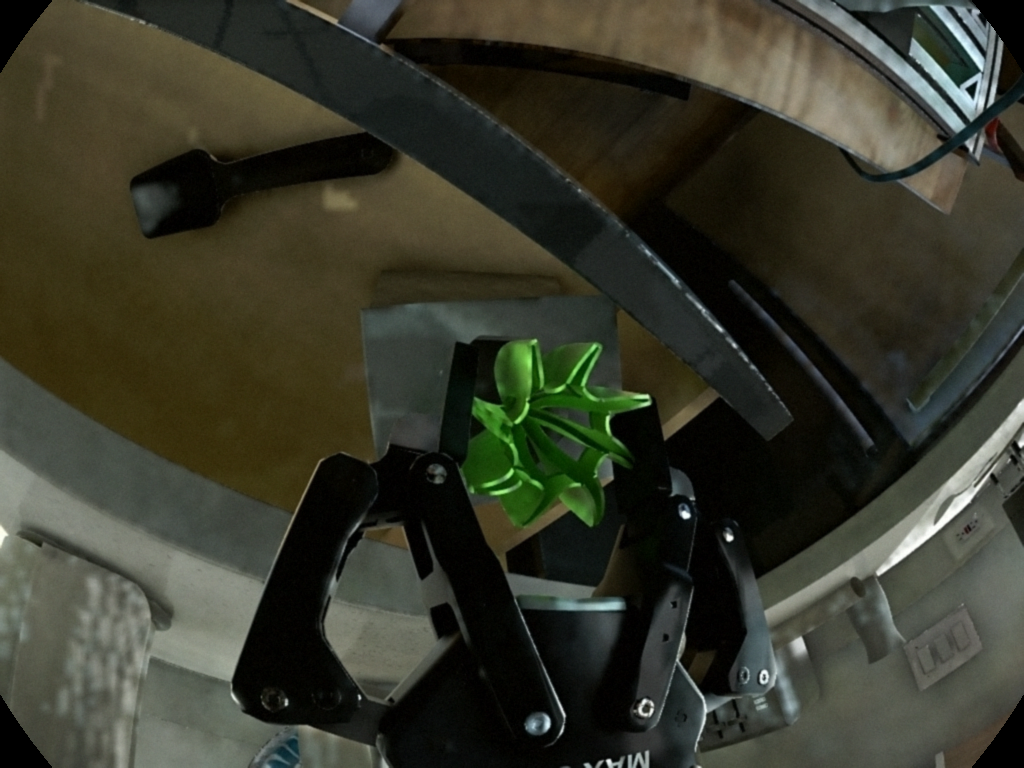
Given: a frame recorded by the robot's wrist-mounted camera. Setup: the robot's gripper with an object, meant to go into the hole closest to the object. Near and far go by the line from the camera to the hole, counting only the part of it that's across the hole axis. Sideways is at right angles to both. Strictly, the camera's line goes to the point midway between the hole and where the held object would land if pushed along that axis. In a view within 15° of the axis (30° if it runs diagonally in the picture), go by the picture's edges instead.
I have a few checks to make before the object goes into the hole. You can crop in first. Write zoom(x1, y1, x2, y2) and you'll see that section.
zoom(360, 260, 630, 530)
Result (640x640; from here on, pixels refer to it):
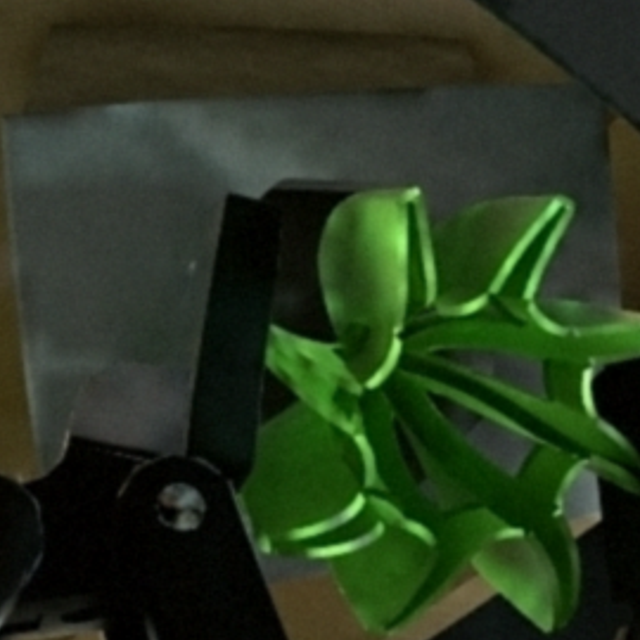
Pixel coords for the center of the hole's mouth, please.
(344, 346)
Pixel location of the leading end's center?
(365, 357)
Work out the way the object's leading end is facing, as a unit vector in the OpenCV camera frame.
[-0.30, -0.12, 0.95]
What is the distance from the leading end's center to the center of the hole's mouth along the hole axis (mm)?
5.2
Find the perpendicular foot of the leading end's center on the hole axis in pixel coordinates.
(353, 349)
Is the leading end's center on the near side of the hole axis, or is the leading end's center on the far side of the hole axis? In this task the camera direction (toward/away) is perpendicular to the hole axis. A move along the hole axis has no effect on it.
Far side
